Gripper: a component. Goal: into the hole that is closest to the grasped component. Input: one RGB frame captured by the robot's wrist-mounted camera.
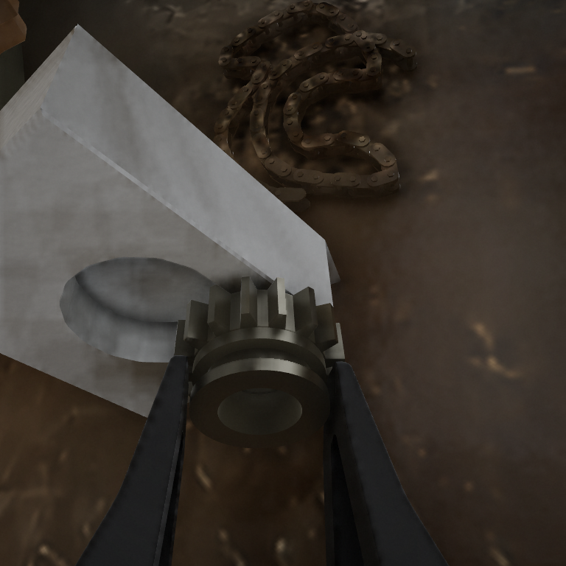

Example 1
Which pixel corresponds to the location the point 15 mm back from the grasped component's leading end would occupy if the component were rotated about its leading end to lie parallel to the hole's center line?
(259, 387)
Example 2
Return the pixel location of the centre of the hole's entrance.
(148, 315)
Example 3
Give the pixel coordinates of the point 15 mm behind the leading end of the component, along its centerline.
(259, 385)
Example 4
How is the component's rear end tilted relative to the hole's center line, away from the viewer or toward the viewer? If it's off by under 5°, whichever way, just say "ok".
ok
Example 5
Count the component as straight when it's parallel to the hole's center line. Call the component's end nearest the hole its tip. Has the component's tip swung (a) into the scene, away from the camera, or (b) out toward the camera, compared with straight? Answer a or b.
a
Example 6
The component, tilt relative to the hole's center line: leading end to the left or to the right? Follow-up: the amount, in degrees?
0°
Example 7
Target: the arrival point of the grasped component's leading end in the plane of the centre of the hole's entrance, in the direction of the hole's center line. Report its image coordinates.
(258, 326)
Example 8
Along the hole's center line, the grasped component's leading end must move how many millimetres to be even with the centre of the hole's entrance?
2.1 mm
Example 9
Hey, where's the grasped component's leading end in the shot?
(259, 333)
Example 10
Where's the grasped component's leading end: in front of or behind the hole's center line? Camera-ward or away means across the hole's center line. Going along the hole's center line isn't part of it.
Behind
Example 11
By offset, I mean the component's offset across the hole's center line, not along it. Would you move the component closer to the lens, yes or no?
Yes
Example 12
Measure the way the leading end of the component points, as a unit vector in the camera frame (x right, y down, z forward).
[-0.04, -0.70, 0.71]
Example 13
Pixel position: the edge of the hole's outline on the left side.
(60, 310)
